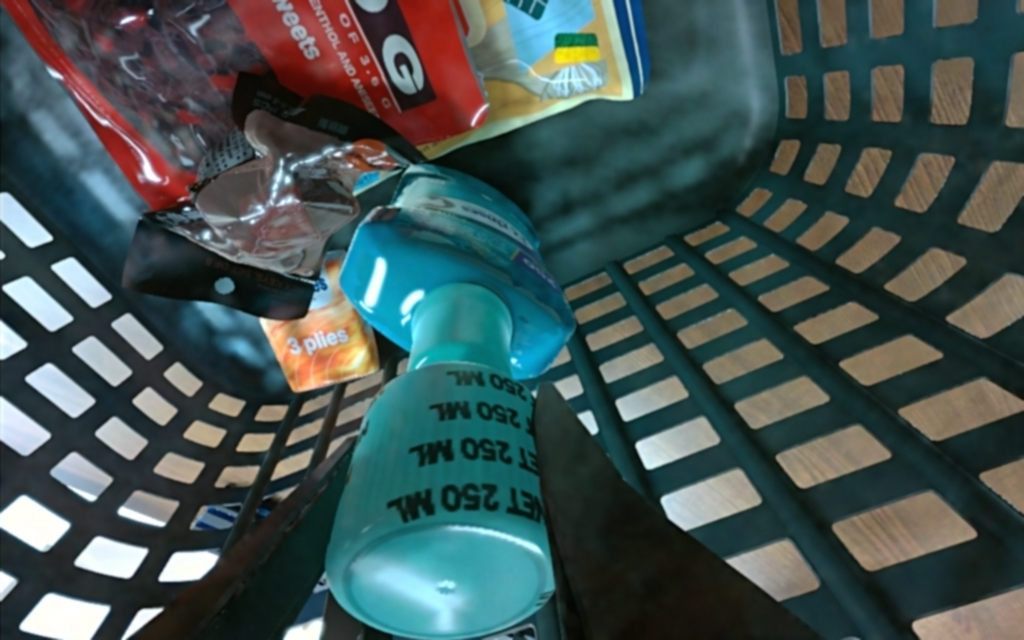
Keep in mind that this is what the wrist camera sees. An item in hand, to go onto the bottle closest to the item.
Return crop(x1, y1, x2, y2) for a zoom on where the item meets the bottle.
crop(300, 250, 690, 640)
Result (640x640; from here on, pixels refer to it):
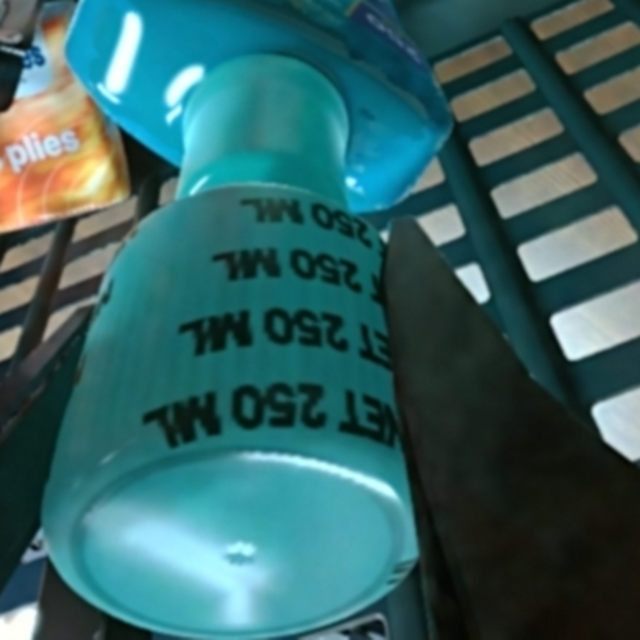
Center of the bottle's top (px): [262, 233]
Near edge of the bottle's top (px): [265, 156]
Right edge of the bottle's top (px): [351, 236]
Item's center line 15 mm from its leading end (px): [250, 408]
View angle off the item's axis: 44°
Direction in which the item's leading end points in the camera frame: [-0.06, -0.49, 0.87]
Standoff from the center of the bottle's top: 15.1 mm
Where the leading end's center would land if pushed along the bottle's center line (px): [261, 217]

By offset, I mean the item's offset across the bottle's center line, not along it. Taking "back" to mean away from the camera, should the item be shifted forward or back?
back

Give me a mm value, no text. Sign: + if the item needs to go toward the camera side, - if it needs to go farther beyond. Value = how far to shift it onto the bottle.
-2.6

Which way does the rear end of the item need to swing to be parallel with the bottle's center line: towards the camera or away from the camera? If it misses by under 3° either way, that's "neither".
neither

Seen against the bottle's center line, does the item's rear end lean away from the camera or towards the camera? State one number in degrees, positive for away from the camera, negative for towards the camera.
2

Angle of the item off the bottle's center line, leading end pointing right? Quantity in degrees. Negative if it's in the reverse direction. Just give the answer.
1
